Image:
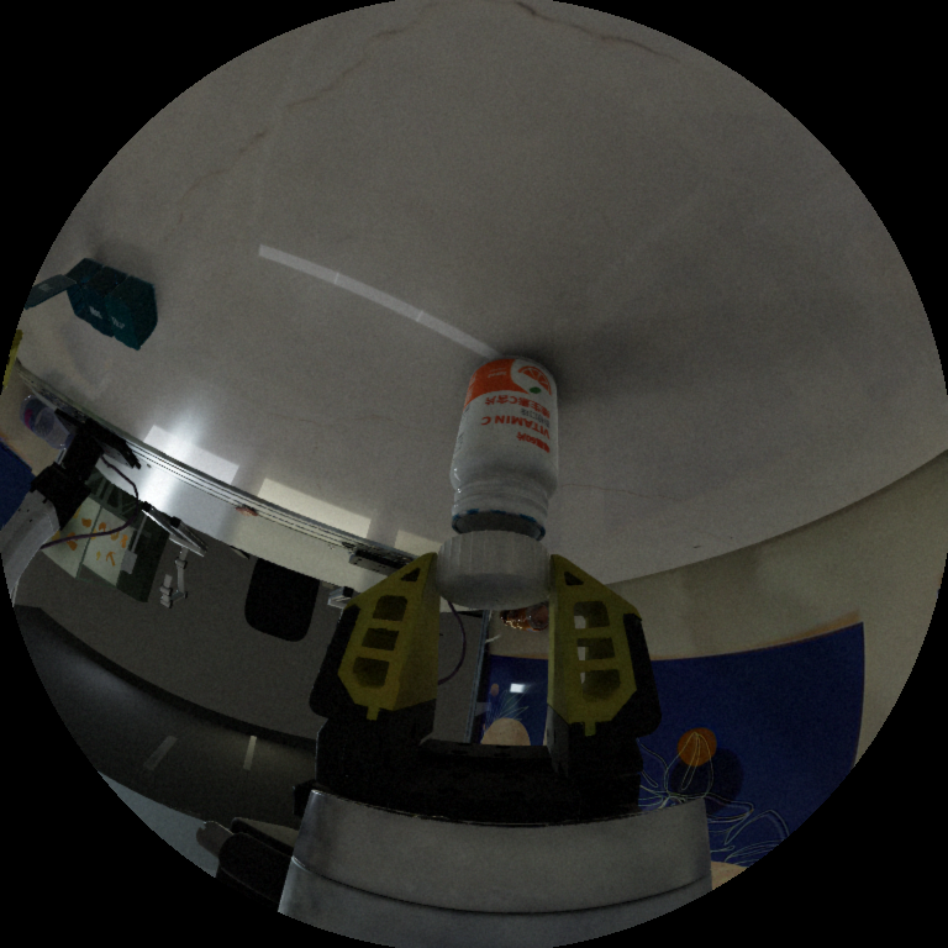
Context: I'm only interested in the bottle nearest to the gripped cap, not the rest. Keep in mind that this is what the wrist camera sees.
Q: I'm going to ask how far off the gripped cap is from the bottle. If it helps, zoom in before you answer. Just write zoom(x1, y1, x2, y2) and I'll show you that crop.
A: zoom(430, 470, 600, 640)
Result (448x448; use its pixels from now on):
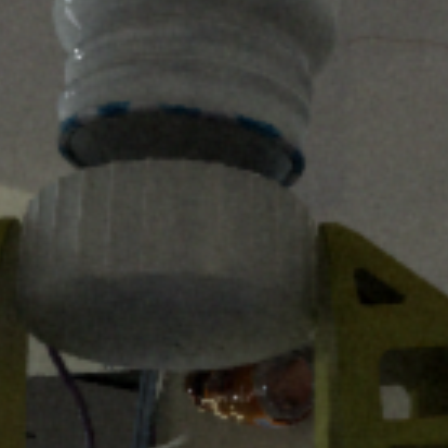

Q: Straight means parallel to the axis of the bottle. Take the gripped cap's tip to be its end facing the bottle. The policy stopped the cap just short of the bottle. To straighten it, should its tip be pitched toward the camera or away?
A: Its tip should be pitched toward the camera.

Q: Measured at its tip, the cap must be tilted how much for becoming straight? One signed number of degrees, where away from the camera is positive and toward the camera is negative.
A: -9°

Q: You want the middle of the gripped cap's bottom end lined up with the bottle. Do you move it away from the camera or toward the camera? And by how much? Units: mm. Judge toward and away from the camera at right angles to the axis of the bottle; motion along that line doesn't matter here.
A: 5.9 mm toward

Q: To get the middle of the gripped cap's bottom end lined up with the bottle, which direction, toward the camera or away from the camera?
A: Toward
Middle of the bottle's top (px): (179, 162)
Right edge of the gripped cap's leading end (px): (312, 235)
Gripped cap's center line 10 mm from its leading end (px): (166, 295)

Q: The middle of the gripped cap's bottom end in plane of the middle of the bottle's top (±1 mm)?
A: No
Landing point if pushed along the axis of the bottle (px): (175, 177)
